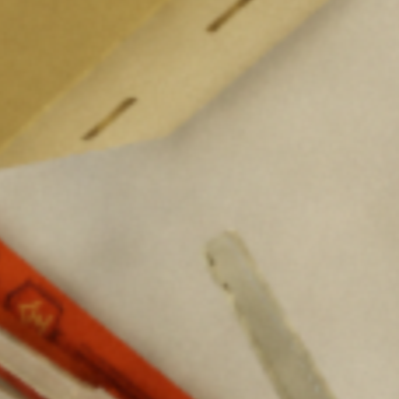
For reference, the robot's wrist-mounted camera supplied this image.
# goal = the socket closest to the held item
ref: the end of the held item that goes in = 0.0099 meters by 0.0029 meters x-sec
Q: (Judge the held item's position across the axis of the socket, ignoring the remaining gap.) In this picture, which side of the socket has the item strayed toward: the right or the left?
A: It has strayed toward the right.

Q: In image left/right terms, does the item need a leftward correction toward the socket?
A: Yes

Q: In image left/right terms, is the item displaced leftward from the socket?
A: No

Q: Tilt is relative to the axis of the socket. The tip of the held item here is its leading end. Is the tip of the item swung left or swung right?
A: It's swung right.
